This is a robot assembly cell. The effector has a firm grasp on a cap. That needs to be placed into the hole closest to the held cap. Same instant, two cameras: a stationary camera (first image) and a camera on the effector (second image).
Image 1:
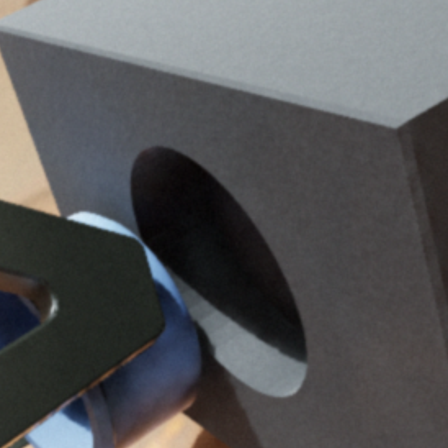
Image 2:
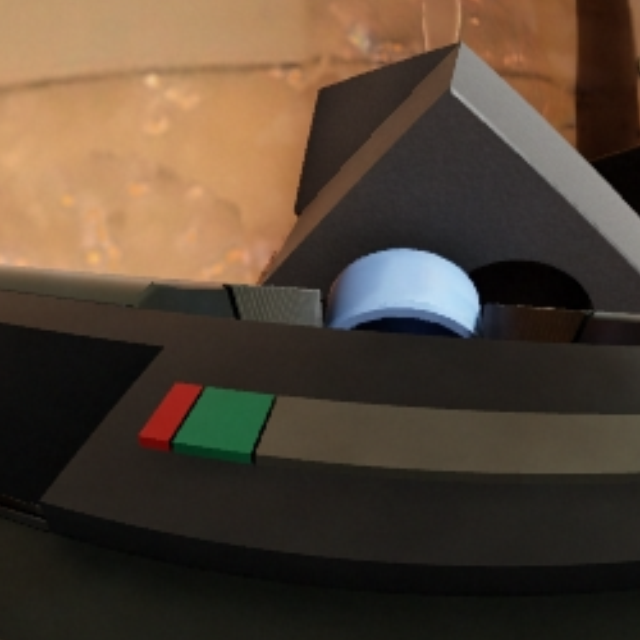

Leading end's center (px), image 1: (135, 306)
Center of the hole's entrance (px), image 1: (211, 272)
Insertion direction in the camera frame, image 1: [0.84, -0.45, 0.31]
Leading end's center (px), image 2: (403, 305)
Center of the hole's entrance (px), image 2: (515, 326)
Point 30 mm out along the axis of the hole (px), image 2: (515, 434)
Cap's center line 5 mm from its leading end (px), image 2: (402, 321)
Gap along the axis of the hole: 2.4 mm
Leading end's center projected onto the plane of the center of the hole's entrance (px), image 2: (405, 298)
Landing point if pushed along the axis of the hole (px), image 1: (149, 298)
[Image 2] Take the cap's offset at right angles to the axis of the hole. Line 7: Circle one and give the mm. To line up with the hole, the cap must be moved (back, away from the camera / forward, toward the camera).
Back, away from the camera, 4.6 mm
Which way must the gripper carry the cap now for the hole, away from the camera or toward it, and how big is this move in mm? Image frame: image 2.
Away from the camera, 4.6 mm.
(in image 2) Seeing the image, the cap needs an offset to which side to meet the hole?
The right
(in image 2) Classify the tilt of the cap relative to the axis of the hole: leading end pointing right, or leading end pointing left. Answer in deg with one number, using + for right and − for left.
-6.8
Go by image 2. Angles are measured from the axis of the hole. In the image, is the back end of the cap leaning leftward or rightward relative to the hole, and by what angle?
Rightward, 6.8°
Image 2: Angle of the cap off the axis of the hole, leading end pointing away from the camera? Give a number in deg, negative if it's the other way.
-1.3
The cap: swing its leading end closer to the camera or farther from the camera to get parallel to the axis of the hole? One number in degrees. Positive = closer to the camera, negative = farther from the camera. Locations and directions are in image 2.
-1.3
